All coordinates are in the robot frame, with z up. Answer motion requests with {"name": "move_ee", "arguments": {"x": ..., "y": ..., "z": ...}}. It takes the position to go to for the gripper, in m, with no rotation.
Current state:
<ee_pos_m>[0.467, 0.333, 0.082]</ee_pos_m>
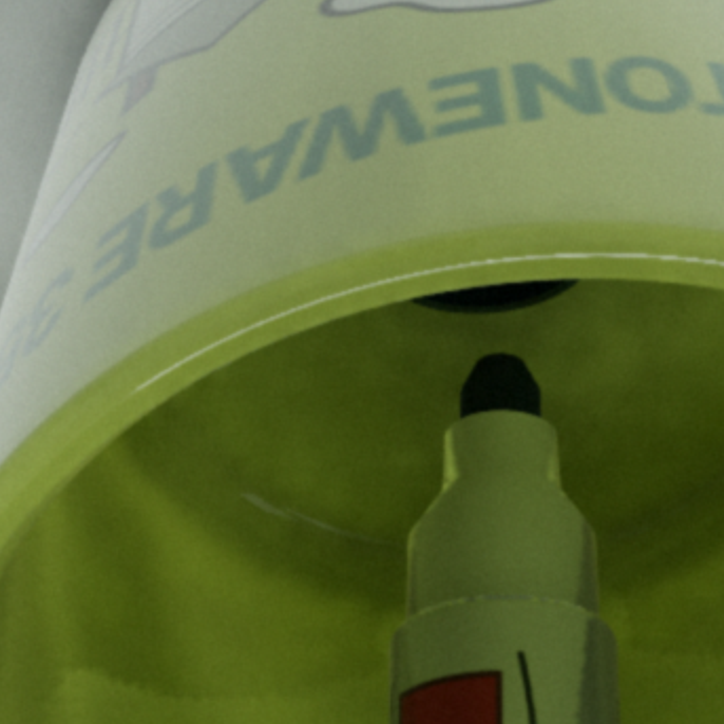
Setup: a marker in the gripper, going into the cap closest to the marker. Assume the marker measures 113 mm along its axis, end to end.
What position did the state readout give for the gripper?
[0.467, 0.333, 0.082]
